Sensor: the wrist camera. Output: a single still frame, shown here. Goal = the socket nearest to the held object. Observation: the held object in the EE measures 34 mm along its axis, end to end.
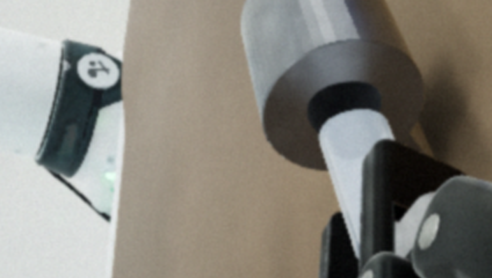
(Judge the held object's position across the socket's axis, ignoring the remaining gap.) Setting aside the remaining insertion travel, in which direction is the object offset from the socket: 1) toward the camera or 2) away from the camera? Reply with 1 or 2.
1

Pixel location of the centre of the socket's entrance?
(344, 110)

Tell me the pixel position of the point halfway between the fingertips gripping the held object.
(392, 202)

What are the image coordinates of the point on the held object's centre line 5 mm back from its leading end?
(358, 150)

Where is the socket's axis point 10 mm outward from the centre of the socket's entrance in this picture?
(354, 138)

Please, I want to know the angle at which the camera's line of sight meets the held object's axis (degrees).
42.1

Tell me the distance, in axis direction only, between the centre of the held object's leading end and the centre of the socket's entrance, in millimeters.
13

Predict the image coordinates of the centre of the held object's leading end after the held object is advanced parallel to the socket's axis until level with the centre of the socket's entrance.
(341, 101)
